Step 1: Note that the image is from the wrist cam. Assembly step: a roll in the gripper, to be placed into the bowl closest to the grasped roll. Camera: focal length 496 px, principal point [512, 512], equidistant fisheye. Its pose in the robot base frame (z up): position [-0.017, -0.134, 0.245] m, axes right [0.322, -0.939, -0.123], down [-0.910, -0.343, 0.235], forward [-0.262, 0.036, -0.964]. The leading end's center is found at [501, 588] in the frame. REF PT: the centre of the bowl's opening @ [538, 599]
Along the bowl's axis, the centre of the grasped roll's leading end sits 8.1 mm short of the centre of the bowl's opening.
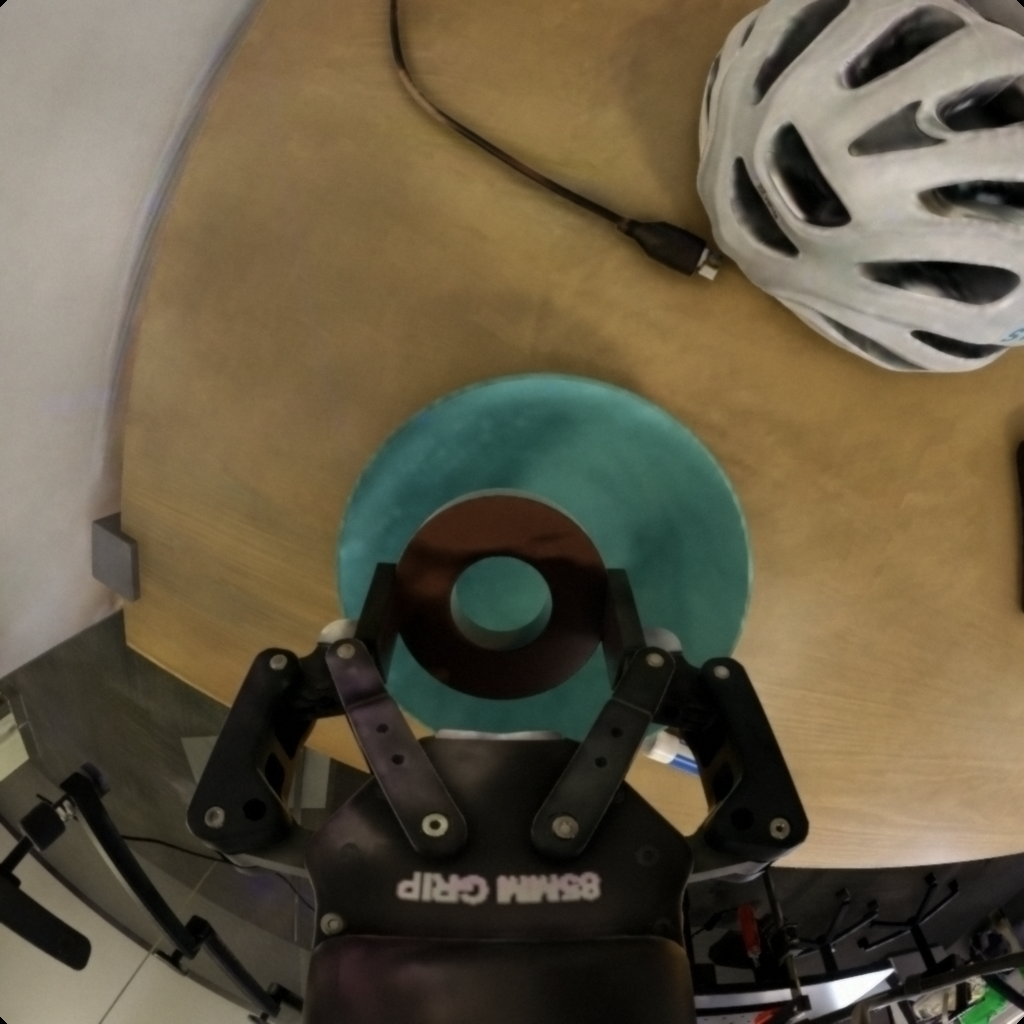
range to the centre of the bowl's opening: 19.3 cm
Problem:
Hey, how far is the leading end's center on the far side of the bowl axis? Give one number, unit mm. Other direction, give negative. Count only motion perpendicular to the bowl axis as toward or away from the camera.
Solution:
-4
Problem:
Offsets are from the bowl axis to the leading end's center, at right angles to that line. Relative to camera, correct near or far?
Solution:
Far
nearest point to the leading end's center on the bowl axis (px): [536, 607]
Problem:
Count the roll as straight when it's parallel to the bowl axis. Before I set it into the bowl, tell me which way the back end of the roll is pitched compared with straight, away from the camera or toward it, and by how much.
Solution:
Toward the camera by 5°
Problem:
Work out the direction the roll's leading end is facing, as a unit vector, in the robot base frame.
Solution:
[-0.10, 0.10, -0.99]
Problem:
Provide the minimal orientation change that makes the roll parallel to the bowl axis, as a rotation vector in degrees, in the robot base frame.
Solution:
[-6, -6, 0]
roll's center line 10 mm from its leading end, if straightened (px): [497, 598]
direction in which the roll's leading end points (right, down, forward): [-0.01, -0.18, 0.98]
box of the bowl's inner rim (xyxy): [340, 379, 747, 760]
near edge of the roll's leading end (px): [526, 490]
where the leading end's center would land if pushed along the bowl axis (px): [504, 580]
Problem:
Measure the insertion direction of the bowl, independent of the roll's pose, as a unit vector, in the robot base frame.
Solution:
[0.00, 0.00, -1.00]
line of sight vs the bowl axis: 24 degrees
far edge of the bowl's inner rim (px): [491, 753]
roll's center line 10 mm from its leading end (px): [501, 597]
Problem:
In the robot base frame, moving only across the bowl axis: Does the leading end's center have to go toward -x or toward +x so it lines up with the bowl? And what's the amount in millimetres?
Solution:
-x, 3 mm
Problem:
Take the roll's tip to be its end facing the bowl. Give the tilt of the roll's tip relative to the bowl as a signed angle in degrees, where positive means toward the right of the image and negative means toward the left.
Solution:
-6°
